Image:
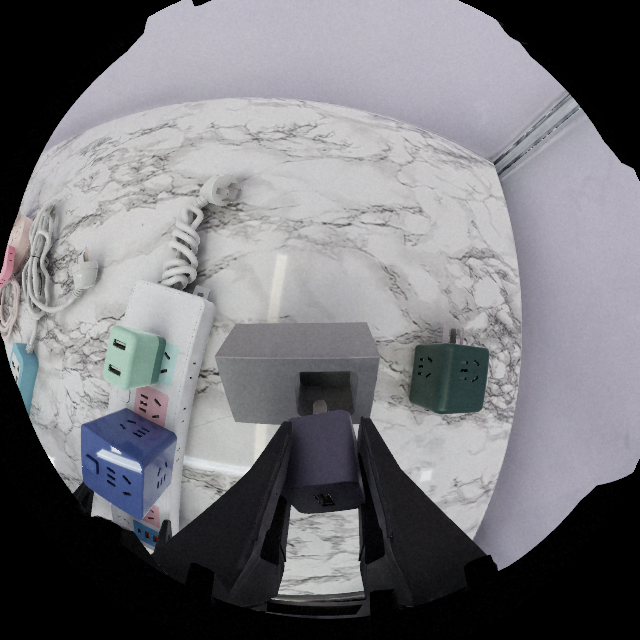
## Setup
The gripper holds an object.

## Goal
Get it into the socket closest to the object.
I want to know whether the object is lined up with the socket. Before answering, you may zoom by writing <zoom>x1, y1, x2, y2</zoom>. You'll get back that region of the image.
<zoom>220, 320, 430, 530</zoom>
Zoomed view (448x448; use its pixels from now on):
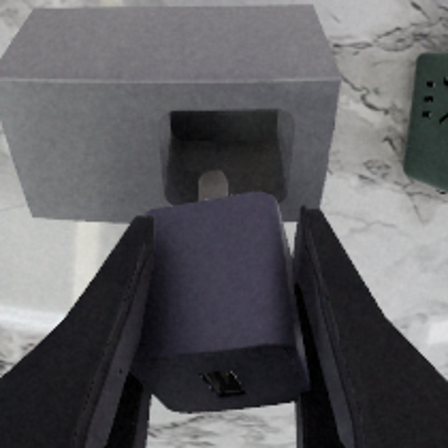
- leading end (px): [219, 190]
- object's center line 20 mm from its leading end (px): [221, 258]
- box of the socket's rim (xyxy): [155, 108, 296, 207]
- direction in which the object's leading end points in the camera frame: [-0.01, -0.42, 0.91]
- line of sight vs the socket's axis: 43°
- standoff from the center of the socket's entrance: 8.9 mm
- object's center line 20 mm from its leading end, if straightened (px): [220, 258]
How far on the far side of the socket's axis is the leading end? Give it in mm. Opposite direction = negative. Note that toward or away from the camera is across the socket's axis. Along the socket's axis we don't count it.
0.6
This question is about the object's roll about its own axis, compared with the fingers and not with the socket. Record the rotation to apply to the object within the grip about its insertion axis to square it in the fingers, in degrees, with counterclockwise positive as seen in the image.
-14°
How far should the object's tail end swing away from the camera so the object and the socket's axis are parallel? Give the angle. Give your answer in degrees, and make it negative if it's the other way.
0
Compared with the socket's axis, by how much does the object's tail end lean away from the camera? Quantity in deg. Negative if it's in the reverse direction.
0
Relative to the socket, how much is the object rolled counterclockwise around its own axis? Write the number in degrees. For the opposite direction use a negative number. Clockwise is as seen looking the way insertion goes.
14
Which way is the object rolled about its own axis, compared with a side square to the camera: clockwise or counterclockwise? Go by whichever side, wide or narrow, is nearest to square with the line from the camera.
counterclockwise
